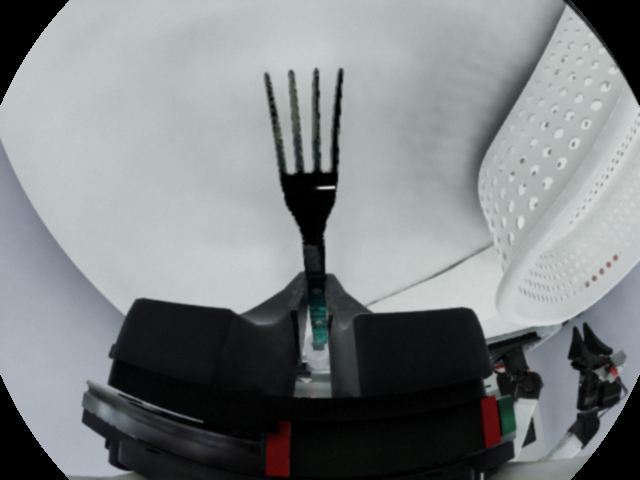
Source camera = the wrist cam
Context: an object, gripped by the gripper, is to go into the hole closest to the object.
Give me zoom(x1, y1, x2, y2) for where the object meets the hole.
zoom(270, 290, 370, 390)
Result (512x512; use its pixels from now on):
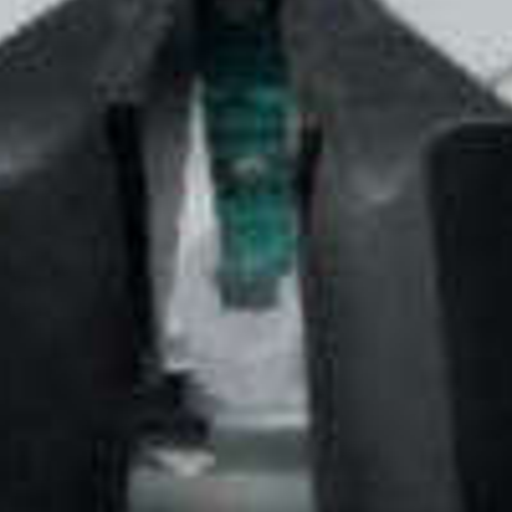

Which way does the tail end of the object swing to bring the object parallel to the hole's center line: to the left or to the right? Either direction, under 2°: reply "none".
none

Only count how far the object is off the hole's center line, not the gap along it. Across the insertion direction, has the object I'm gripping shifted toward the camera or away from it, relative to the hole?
It has shifted toward the camera.

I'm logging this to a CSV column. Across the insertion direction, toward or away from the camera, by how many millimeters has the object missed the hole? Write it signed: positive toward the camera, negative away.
4.0

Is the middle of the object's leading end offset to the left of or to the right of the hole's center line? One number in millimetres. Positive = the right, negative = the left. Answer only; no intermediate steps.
3.0

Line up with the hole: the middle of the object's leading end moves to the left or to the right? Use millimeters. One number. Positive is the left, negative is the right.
3.0

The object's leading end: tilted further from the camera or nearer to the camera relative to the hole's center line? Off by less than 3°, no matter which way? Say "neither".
neither

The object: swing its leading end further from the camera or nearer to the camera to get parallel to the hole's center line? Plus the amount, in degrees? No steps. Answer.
Nearer, 2°
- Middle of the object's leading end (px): [257, 263]
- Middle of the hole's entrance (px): [244, 286]
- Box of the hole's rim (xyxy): [212, 263, 278, 310]
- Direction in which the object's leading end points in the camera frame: [0.03, 0.68, 0.73]

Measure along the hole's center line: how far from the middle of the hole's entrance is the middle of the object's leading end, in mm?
Hard to tell from this far: roughly 1 to 28 mm. A closer look would settle it.
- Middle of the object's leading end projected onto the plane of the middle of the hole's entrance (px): [261, 302]
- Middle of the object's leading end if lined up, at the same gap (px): [238, 246]
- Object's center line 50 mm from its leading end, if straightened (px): [244, 148]
